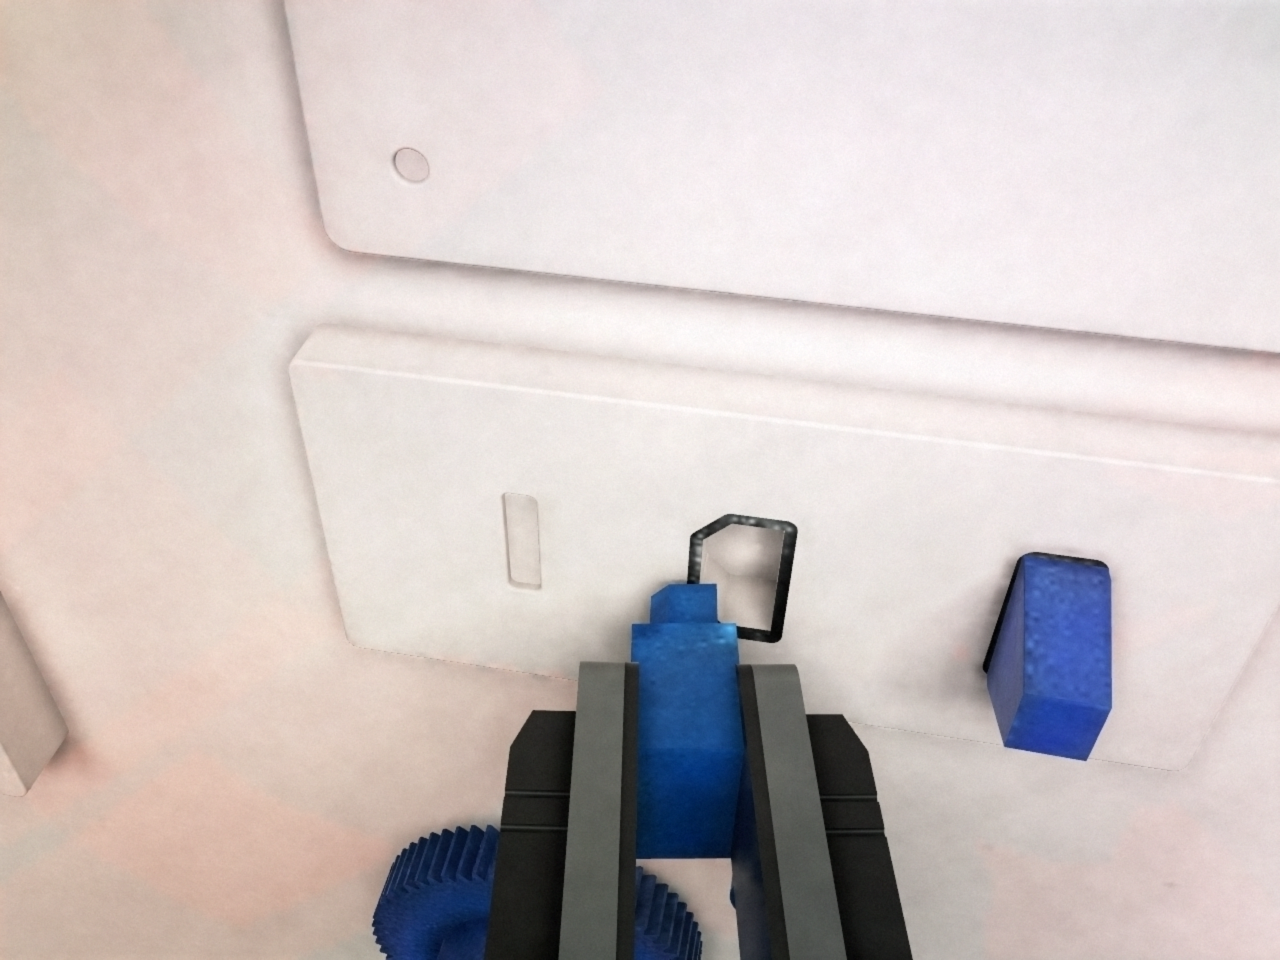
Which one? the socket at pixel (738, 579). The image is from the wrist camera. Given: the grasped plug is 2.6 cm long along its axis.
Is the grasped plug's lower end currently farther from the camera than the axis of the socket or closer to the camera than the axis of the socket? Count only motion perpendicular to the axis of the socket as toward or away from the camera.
farther
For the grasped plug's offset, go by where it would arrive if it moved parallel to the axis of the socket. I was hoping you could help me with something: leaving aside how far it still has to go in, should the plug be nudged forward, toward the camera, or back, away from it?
forward
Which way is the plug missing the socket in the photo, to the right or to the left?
It's missing it to the left.
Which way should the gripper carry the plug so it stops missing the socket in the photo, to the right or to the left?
It should carry it to the right.
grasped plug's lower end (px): (681, 629)
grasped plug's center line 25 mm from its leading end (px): (686, 796)
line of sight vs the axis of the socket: 45°
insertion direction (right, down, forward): [0.17, -0.64, 0.75]
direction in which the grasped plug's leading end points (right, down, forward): [0.00, -0.65, 0.76]
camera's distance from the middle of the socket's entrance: 14.3 cm
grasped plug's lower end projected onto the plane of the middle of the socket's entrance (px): (684, 614)
